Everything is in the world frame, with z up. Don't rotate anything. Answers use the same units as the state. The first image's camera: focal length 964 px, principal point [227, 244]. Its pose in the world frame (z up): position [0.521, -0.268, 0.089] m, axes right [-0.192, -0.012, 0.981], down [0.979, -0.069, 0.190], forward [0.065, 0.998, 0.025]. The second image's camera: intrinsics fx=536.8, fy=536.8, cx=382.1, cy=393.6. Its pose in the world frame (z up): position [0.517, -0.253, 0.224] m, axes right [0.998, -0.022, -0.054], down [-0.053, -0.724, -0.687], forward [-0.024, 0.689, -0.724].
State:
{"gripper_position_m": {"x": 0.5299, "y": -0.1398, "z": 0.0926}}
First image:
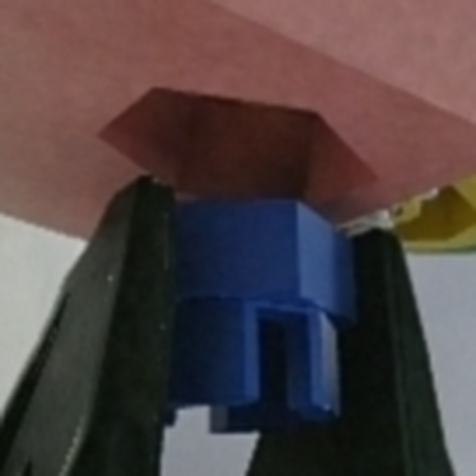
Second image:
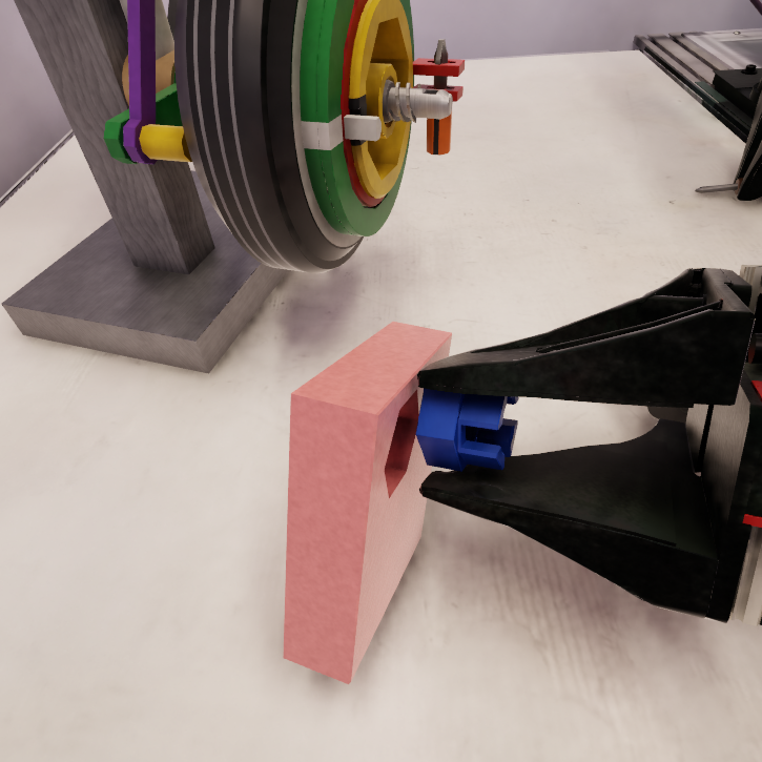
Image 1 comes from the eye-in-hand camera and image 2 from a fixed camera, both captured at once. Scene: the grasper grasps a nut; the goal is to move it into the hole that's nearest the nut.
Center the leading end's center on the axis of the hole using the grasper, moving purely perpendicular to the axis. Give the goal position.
{"x": 0.5249, "y": -0.1524, "z": 0.0913}
